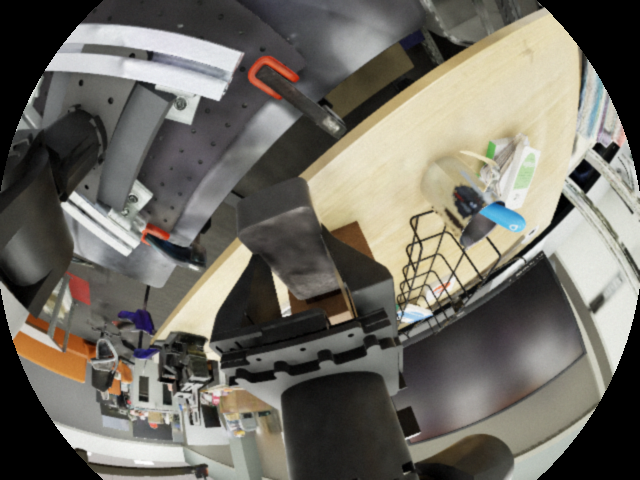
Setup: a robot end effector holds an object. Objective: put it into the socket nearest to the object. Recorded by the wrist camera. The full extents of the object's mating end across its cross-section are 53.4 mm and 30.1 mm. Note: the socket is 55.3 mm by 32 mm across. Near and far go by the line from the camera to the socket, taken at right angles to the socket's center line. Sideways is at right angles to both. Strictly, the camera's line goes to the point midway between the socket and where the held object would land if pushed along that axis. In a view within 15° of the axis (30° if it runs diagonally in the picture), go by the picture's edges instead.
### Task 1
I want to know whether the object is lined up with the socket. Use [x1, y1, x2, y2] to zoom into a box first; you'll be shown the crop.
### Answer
[220, 190, 390, 360]
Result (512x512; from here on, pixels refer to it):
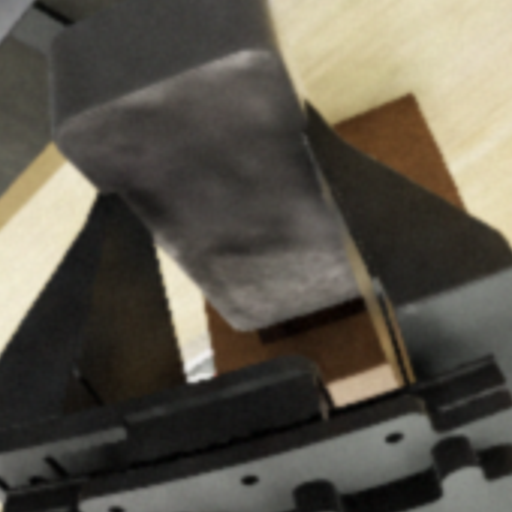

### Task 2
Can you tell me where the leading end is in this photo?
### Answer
[300, 277]

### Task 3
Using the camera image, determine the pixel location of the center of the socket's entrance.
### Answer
[323, 284]

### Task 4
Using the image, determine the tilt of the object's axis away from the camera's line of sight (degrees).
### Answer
27°

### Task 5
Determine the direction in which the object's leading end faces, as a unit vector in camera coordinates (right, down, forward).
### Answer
[0.24, 0.54, 0.81]

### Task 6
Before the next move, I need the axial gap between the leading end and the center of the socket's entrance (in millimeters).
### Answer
4.6 mm

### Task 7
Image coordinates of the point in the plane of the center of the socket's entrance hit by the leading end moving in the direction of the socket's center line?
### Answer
[304, 282]

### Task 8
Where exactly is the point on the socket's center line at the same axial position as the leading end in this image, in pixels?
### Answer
[319, 279]

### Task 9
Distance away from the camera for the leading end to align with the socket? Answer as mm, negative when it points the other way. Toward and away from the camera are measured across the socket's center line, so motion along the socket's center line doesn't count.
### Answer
-5.4

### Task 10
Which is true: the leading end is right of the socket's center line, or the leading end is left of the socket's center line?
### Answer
left

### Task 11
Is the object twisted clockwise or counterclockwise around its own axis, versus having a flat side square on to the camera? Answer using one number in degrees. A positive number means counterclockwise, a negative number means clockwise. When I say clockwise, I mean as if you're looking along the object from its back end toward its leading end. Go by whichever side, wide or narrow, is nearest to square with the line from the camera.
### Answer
-16

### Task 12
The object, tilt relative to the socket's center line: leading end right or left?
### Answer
left

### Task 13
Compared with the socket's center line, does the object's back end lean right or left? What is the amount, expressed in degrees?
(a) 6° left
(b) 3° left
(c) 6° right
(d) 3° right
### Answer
d

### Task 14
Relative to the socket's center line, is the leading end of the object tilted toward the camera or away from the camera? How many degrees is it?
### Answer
away, 5°

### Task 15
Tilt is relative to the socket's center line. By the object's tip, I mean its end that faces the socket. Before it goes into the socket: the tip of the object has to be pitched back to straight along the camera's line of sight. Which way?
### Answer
Toward the lens
